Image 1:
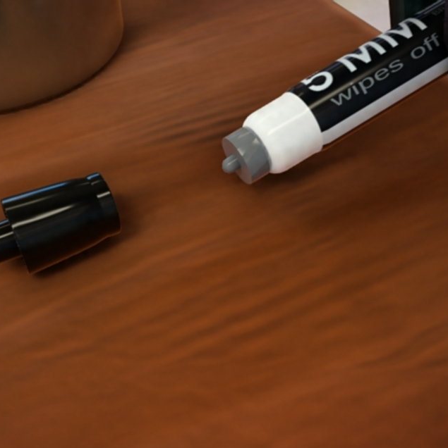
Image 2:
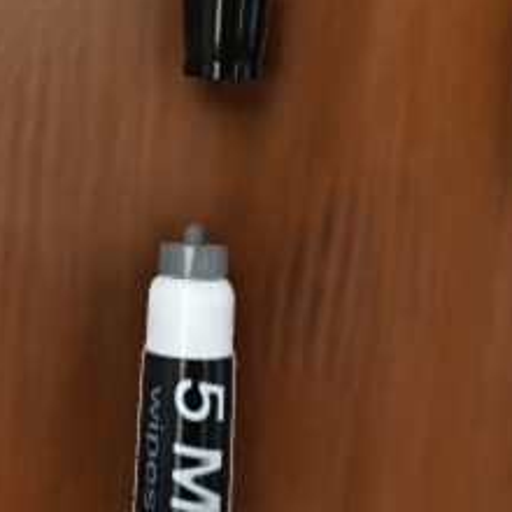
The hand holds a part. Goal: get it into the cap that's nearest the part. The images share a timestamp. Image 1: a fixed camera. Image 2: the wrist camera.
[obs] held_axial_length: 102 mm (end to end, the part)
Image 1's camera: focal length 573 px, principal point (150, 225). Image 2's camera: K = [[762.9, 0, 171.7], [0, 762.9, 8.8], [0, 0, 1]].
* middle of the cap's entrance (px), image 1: (108, 202)
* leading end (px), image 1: (223, 169)
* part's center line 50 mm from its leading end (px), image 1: (391, 68)
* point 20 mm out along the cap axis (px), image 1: (183, 174)
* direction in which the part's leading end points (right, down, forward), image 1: [-0.85, 0.51, -0.08]
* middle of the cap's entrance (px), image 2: (220, 77)
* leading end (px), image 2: (195, 224)
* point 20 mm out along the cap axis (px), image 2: (214, 179)
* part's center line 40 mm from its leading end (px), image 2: (184, 450)
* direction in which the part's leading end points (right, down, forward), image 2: [0.05, -0.97, 0.24]
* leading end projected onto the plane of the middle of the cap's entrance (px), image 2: (204, 76)
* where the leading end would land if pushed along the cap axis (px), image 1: (113, 210)
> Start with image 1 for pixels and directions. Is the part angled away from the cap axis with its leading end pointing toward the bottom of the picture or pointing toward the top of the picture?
down
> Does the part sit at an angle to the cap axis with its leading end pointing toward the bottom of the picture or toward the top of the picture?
down
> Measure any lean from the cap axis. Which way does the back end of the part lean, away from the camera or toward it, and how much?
Toward the camera, 9 degrees.
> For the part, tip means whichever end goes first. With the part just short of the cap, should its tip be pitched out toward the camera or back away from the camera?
Out toward the camera
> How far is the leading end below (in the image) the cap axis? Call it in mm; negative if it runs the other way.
2.3
